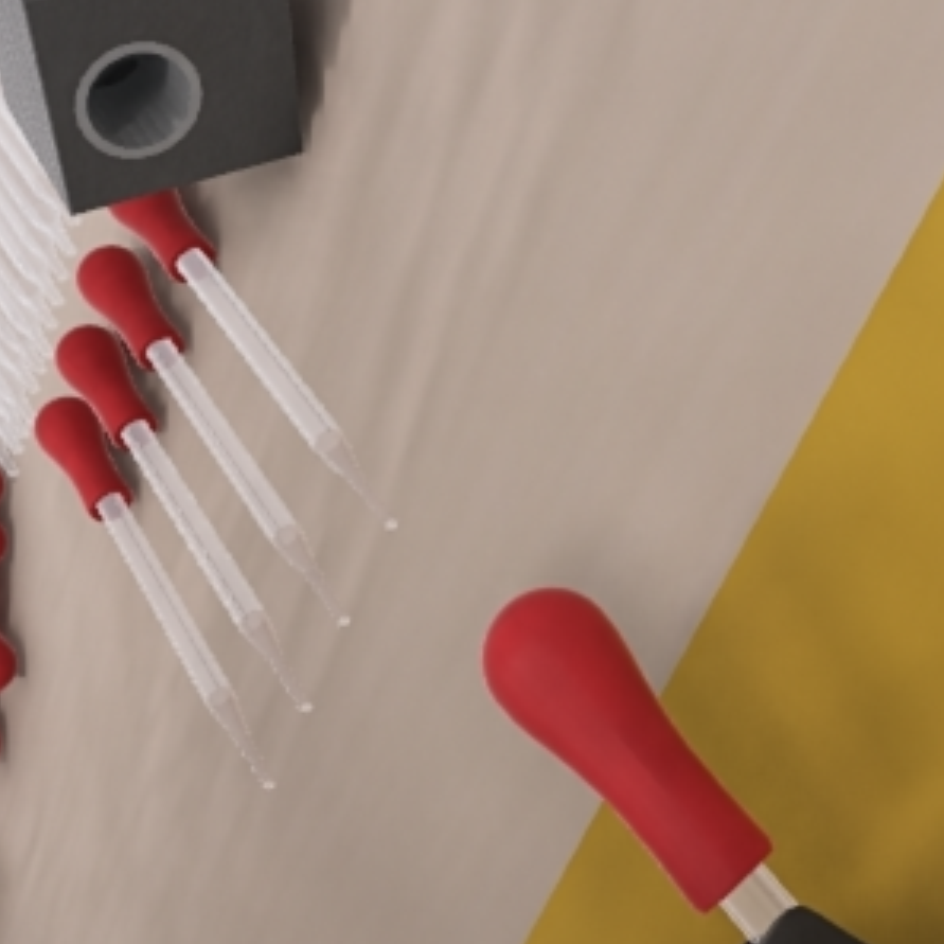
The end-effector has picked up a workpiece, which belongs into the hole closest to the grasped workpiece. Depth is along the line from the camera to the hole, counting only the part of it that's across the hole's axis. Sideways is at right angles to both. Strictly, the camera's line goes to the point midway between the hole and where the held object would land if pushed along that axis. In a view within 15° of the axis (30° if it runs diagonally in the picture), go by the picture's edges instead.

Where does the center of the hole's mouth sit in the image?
(139, 101)
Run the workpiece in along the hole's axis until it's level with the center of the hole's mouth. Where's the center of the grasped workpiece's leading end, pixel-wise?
(141, 103)
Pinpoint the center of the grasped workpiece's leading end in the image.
(506, 605)
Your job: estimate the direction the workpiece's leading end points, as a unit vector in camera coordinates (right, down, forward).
[-0.65, -0.69, 0.32]
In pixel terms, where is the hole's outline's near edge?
(111, 62)
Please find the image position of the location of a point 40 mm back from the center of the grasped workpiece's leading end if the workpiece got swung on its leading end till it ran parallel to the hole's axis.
(722, 901)
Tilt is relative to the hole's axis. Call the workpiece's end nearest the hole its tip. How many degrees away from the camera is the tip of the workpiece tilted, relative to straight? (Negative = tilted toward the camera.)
-21°
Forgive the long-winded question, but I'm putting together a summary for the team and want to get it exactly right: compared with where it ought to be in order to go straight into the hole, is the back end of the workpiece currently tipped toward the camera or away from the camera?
Away
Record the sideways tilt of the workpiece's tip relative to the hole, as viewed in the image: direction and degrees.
Left, 4°
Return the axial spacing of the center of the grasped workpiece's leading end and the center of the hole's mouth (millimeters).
125.9 mm
